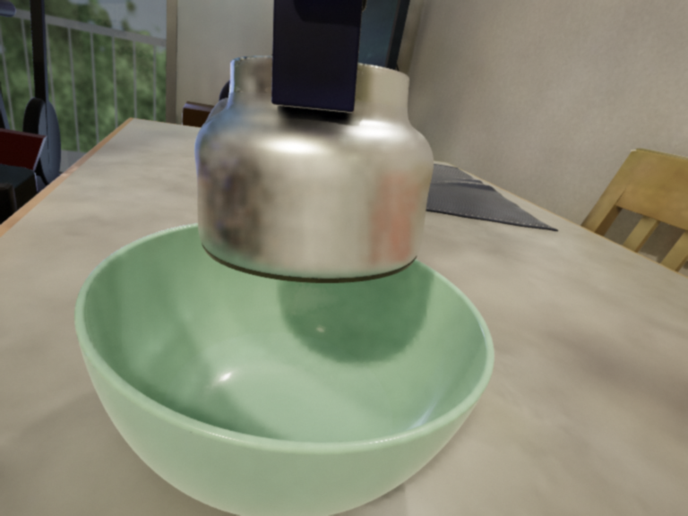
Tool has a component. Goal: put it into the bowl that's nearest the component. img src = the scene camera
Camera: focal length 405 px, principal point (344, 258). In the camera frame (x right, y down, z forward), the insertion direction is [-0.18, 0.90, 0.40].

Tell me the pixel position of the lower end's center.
(312, 243)
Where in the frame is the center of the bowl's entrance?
(302, 288)
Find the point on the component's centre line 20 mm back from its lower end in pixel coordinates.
(314, 191)
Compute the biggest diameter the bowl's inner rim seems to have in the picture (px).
404
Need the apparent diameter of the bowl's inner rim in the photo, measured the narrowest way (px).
215
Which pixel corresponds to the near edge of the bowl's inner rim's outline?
(276, 438)
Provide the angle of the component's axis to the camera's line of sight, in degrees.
73.1
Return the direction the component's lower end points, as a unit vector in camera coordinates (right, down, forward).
[-0.08, 0.94, 0.32]
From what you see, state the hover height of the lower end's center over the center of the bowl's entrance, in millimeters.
18.8
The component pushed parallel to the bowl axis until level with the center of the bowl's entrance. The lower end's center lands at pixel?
(304, 286)
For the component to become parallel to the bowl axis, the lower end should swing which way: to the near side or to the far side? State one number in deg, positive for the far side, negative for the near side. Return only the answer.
5.5
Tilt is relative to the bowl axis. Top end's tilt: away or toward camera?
away
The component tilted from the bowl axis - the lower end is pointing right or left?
right
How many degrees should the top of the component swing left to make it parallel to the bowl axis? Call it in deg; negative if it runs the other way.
-6.0
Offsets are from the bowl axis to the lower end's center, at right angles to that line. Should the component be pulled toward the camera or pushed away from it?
pulled
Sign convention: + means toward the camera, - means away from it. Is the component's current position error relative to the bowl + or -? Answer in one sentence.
The error is -.
